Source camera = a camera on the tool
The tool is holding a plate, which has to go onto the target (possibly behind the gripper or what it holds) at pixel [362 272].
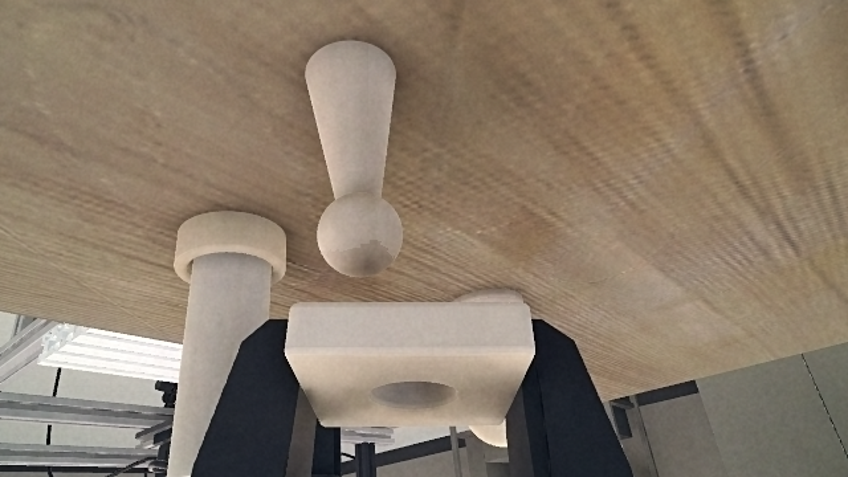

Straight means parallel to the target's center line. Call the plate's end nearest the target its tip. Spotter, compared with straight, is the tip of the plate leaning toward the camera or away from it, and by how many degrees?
Away from the camera, 5°
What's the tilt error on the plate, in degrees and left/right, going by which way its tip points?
5° right
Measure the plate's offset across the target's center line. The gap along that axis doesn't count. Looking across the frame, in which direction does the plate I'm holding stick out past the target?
To the right.
